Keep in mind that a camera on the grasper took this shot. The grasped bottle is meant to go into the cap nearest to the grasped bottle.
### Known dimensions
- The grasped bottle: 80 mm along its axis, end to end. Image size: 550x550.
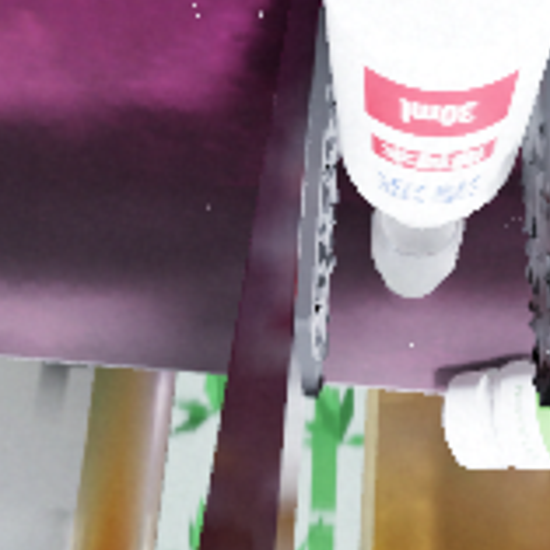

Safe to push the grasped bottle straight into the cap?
Not yet. Tilt the grasped bottle's back end 7 degrees away from the camera, pivoting on its leading end. Move the grasped bottle 3.4 mm away from the camera. Then slide it straight in.
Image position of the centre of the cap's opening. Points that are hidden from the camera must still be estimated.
(418, 220)
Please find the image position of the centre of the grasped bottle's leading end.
(422, 191)
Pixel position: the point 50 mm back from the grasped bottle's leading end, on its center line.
(434, 71)
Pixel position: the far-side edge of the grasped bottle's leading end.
(427, 155)
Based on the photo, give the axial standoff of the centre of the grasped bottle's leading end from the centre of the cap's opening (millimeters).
19.8 mm
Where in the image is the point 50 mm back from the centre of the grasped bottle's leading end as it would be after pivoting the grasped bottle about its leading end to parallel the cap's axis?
(443, 35)
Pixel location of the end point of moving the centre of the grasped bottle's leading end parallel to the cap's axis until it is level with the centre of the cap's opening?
(416, 235)
